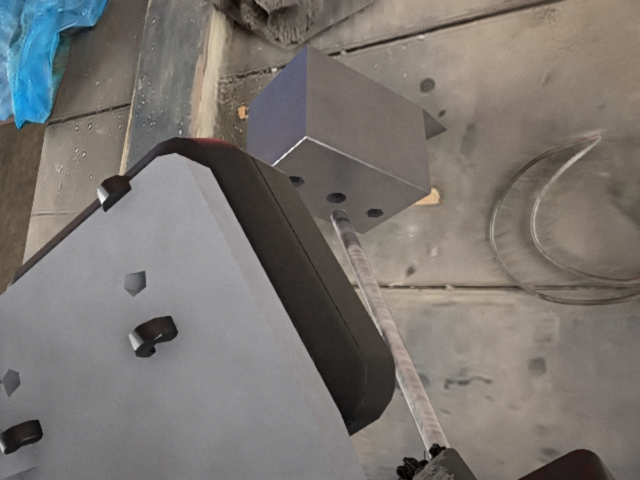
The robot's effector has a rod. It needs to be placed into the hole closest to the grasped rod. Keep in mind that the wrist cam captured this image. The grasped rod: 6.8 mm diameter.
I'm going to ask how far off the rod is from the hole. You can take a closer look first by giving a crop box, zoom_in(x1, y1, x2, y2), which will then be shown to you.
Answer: zoom_in(260, 160, 400, 300)
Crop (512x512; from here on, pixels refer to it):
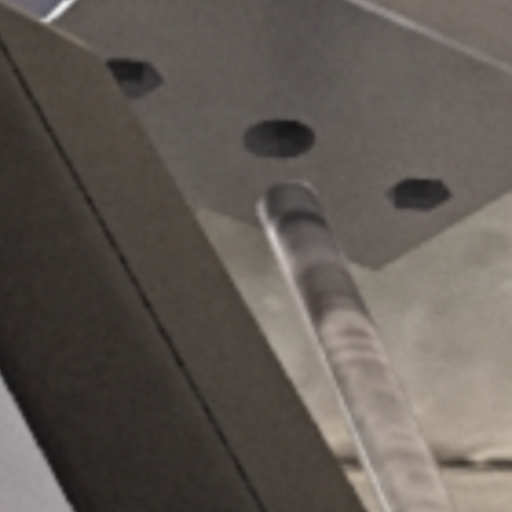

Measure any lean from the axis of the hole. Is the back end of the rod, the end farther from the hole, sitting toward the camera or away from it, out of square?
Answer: Toward the camera

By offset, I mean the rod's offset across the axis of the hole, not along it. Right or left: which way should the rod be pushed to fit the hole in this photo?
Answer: It should be pushed to the left.

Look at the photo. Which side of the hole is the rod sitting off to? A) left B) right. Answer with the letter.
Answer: B

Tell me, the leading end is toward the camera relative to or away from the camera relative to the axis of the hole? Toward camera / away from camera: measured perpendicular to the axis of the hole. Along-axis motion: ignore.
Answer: Away

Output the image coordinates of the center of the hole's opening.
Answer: (278, 139)

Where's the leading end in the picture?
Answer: (286, 203)

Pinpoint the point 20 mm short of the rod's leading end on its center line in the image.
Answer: (339, 325)

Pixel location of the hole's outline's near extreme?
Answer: (278, 119)

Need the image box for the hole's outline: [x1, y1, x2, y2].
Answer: [242, 119, 315, 158]

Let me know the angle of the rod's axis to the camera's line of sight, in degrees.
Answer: 44 deg

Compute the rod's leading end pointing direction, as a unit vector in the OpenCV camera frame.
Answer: [-0.25, -0.66, 0.70]

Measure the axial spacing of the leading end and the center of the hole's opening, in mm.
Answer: 6.6 mm

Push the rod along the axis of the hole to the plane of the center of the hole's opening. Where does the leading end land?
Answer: (285, 152)

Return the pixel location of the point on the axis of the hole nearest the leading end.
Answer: (279, 190)
